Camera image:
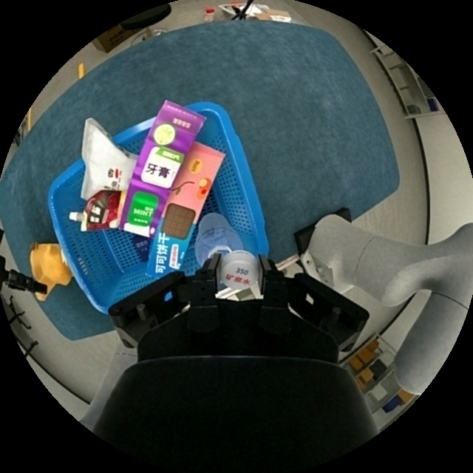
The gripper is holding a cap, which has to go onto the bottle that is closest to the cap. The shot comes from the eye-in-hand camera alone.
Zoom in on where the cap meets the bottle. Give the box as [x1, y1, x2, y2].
[190, 220, 290, 320]
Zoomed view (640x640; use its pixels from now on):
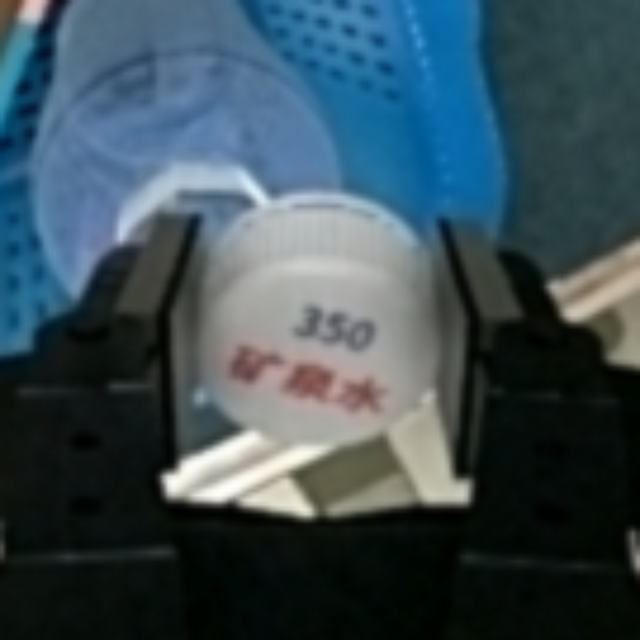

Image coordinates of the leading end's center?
(317, 289)

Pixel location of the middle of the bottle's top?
(207, 270)

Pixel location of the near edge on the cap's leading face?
(281, 195)

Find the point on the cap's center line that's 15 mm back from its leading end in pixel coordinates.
(317, 356)

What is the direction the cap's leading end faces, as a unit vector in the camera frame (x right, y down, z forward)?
[0.01, -0.44, 0.90]

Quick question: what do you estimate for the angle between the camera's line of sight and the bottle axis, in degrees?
24°

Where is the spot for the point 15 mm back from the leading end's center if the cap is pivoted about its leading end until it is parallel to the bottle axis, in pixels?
(340, 336)

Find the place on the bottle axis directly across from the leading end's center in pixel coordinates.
(215, 302)

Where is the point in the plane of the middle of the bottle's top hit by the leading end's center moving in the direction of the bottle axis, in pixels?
(303, 258)

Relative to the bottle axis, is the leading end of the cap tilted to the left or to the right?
Right

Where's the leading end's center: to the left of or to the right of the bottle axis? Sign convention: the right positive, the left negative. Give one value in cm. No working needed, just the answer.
1.4

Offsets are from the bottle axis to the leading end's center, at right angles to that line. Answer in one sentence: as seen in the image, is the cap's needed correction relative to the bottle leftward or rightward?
Its needed correction is leftward.

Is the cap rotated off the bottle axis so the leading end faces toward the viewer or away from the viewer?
Toward

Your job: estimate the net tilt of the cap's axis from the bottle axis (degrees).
16°
